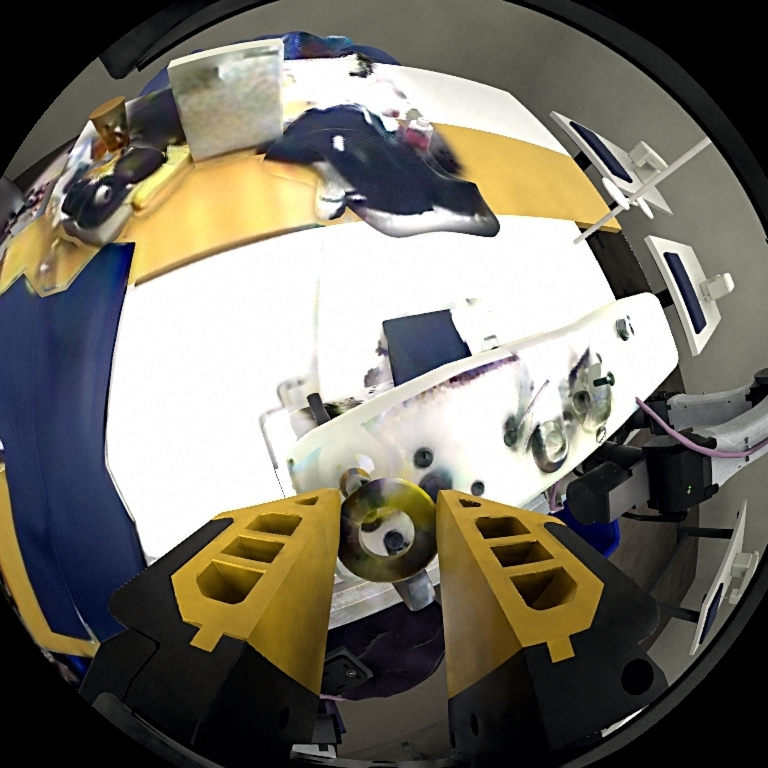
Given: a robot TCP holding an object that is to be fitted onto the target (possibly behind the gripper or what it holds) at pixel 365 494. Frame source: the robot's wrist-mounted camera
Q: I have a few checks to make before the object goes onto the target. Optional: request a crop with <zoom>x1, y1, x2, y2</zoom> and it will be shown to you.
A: <zoom>310, 440, 500, 630</zoom>
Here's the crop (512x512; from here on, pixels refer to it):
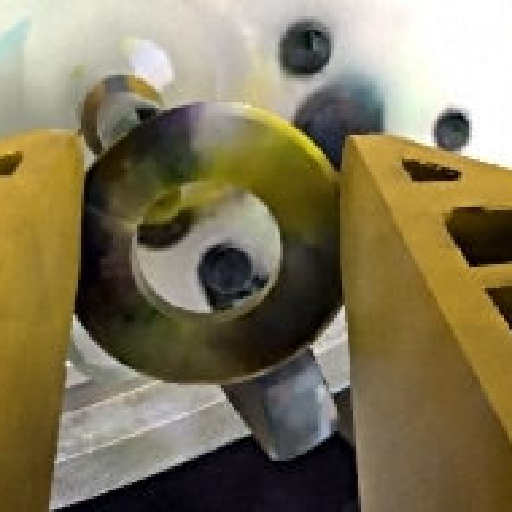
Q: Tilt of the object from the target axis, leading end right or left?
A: right
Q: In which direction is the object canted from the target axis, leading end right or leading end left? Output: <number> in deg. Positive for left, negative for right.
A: -16
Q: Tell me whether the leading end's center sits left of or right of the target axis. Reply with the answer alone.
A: right
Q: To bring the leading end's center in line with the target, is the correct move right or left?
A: left
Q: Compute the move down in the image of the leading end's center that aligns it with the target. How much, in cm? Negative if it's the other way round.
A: -1.0
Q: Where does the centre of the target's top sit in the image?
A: (150, 146)
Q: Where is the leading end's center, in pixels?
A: (205, 243)
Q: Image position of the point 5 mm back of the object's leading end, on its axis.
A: (204, 252)
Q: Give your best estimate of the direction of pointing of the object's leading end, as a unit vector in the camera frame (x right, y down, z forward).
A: [0.03, 0.26, 0.97]
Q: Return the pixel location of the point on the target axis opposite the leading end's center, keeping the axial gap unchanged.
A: (175, 167)
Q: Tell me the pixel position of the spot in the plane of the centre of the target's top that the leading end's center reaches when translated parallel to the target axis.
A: (176, 213)
